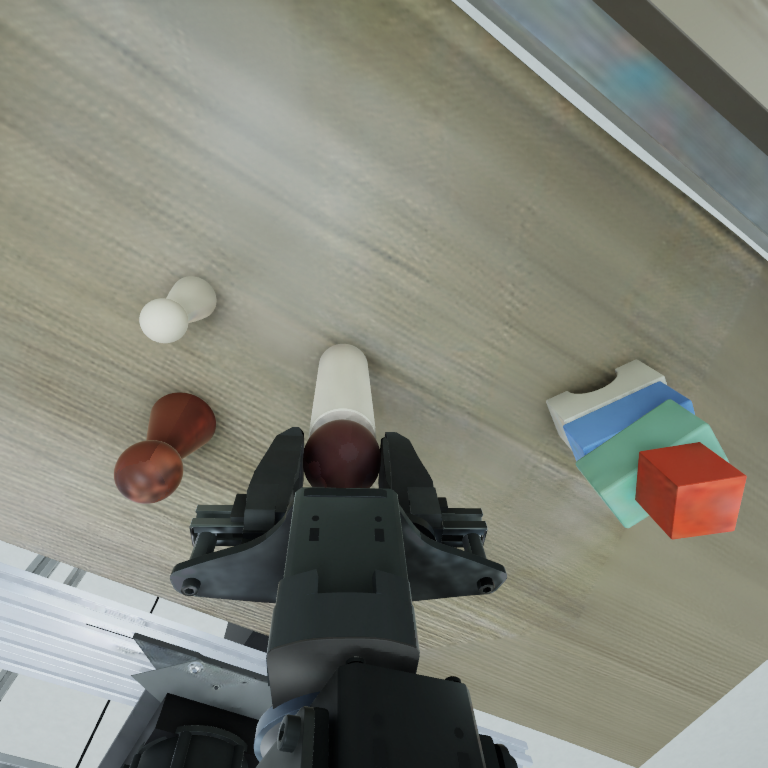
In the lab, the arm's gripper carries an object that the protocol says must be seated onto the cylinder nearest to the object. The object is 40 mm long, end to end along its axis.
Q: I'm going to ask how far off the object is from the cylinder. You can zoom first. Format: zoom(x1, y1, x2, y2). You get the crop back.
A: zoom(260, 370, 390, 500)
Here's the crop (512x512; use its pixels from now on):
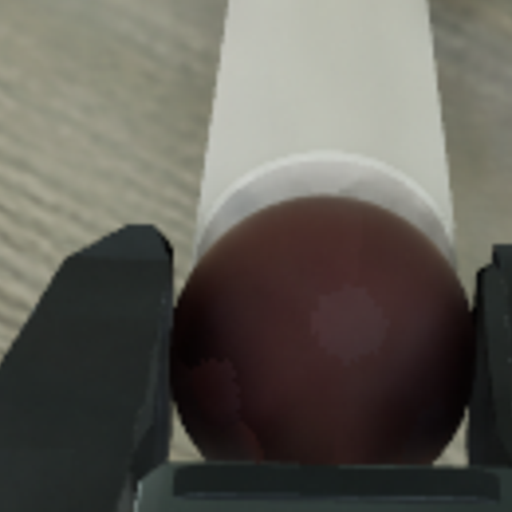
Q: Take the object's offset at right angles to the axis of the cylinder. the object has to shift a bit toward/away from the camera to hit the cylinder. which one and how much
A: toward, 3.3 mm
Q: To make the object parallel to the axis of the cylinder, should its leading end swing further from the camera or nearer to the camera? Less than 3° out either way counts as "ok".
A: ok
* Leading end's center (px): [324, 308]
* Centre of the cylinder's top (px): [325, 279]
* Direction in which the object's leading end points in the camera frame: [-0.07, -0.37, 0.93]
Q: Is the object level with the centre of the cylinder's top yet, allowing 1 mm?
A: Yes
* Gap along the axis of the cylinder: 0.8 mm
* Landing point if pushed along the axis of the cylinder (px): [324, 305]
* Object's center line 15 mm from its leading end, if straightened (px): [323, 383]
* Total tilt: 1°
